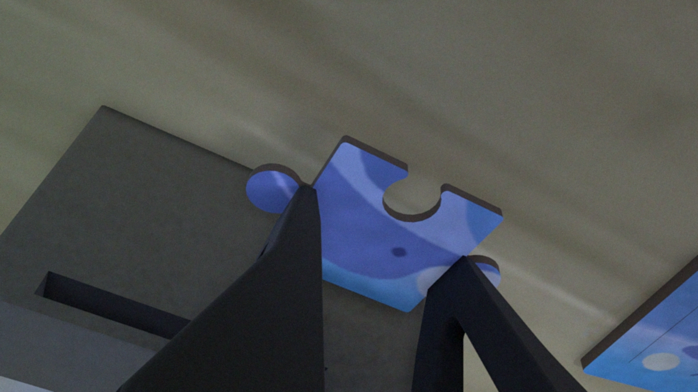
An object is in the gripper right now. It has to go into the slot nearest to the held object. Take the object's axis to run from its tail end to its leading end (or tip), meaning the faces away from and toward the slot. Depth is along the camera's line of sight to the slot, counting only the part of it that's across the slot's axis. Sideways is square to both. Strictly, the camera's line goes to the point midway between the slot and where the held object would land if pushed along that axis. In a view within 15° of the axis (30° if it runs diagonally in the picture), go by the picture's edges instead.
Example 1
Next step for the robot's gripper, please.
Move the object 21.5 mm left and 27.2 mm closer to the camera. Then guide it straight in.
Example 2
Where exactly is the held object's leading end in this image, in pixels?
(340, 282)
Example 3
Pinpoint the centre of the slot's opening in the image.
(193, 334)
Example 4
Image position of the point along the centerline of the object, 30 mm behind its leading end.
(403, 206)
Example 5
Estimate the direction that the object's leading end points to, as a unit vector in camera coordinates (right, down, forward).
[-0.47, 0.65, 0.60]
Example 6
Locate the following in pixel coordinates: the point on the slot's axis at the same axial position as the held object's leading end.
(211, 303)
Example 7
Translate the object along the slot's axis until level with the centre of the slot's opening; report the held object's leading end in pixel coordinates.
(318, 309)
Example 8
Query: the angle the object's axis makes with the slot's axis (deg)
1°
